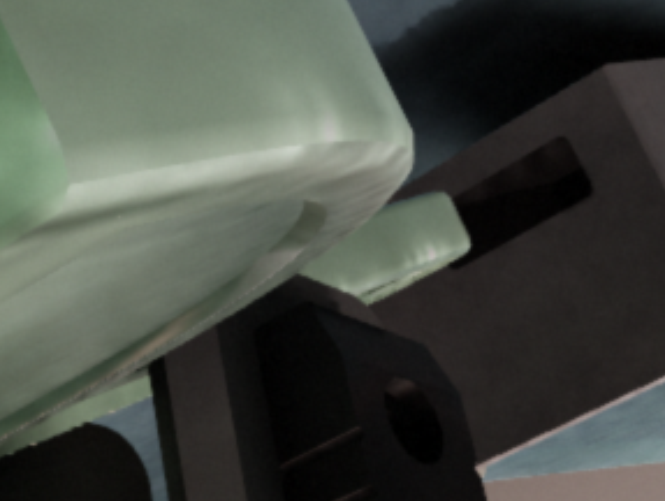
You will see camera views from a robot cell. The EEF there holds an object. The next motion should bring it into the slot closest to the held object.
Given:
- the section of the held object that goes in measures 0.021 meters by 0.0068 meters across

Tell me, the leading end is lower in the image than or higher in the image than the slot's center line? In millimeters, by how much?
2.0 mm lower
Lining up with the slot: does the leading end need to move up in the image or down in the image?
up
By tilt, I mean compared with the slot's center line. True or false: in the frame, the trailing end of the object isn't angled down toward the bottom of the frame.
False
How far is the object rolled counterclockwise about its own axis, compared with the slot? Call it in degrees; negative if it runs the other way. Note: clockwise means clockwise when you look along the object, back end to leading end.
-1.3
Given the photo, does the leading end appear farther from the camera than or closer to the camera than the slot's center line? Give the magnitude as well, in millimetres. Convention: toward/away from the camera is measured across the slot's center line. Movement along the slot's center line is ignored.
1.4 mm closer
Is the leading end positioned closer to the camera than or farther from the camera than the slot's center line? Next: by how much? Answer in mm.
1.4 mm closer
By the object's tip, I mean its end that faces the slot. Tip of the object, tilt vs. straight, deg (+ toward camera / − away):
-3.1°
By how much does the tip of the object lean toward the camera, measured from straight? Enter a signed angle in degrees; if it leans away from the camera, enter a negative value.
-3.1°
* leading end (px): (413, 246)
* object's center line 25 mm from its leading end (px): (298, 288)
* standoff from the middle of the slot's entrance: 26.5 mm
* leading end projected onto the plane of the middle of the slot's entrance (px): (521, 217)
